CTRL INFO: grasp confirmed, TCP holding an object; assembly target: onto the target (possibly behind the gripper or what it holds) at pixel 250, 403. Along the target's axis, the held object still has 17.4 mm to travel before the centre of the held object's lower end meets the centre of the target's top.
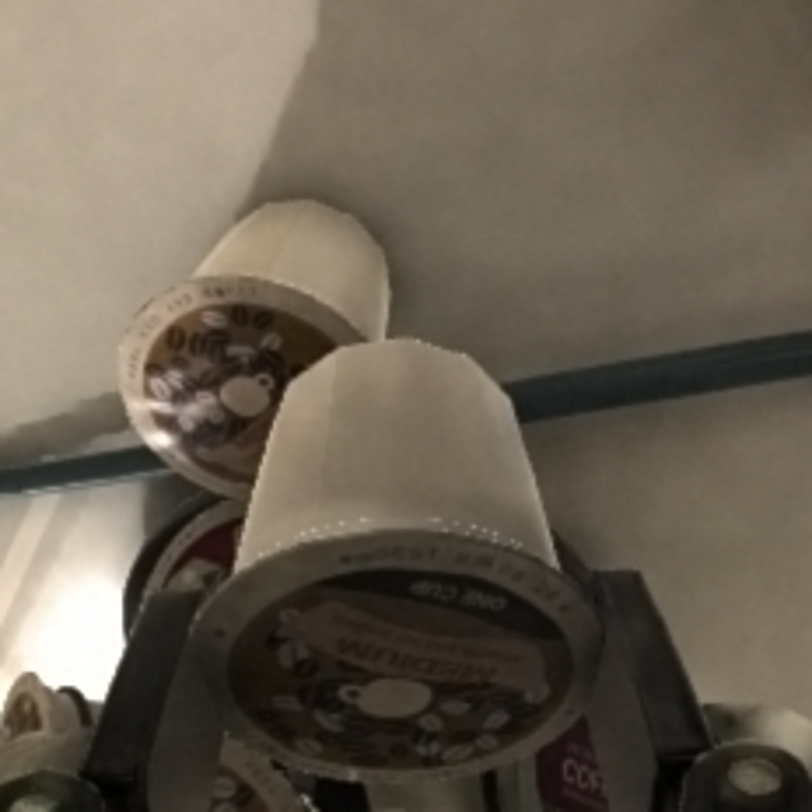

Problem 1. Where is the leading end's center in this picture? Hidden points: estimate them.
(394, 436)

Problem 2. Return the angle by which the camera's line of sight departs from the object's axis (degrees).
40°

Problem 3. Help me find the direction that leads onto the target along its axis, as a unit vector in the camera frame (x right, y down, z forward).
[0.14, -0.65, 0.74]

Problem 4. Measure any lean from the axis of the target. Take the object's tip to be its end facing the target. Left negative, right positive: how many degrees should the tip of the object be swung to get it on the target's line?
8°

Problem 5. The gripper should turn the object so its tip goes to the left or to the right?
So the tip goes to the right.

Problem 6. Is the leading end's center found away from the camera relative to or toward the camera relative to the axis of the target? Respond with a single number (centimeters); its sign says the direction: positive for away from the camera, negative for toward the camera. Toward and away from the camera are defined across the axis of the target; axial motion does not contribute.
-1.74

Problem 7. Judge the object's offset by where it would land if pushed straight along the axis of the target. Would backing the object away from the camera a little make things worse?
No

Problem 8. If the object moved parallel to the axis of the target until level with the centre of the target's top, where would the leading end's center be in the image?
(408, 370)

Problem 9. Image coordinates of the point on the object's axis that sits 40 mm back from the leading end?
(397, 647)

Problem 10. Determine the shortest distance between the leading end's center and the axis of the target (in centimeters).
2.96 cm

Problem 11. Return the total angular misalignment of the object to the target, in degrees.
9°
